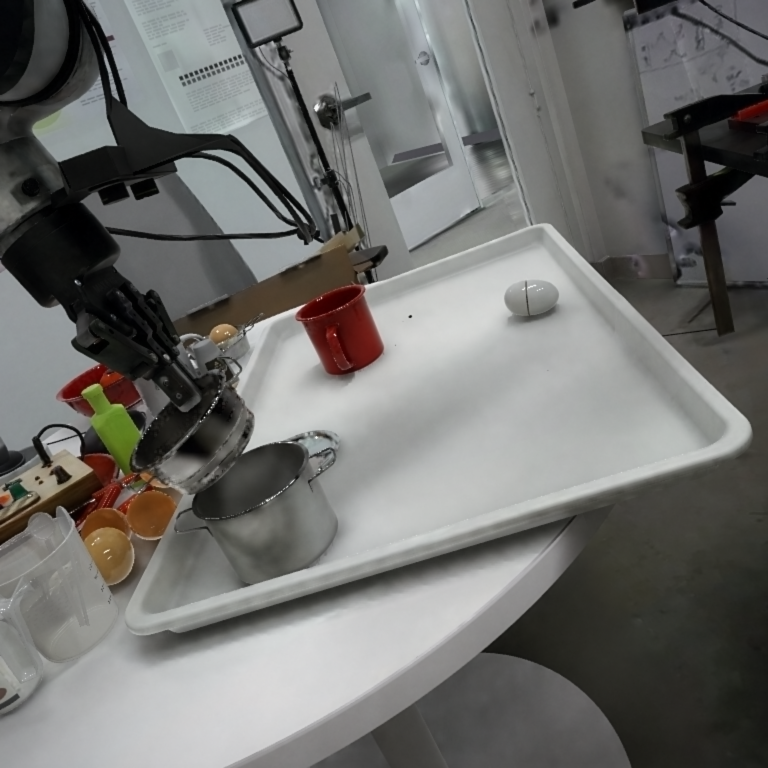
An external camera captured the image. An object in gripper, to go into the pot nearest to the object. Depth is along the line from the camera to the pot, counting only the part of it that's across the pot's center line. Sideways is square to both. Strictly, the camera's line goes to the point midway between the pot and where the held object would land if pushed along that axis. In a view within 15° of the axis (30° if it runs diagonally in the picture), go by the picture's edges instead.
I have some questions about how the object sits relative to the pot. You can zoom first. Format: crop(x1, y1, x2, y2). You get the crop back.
crop(110, 360, 360, 610)
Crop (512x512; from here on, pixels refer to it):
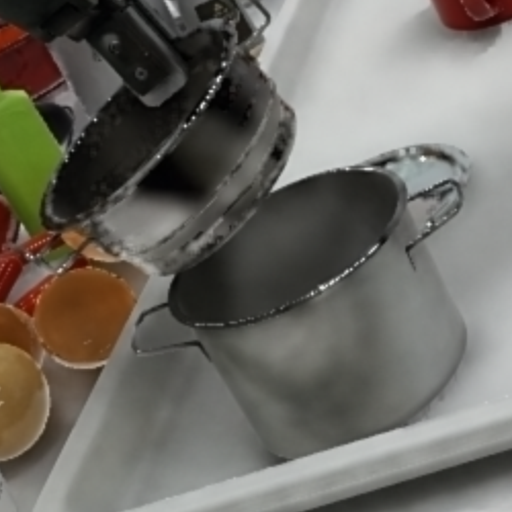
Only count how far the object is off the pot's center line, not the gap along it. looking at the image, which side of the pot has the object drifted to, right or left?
left
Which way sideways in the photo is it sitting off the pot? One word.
left
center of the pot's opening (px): [287, 240]
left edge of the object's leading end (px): [149, 268]
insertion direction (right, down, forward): [0.36, 0.85, 0.39]
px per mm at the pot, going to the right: 2.8
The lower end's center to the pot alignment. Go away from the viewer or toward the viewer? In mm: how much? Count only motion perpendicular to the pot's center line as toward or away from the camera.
toward, 32 mm
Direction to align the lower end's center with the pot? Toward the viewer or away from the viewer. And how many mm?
toward, 32 mm
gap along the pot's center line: 17 mm
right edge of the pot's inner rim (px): [393, 180]
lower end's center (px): [223, 191]
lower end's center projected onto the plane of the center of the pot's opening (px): [242, 226]
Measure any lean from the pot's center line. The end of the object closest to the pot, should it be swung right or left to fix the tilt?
It should be swung left.
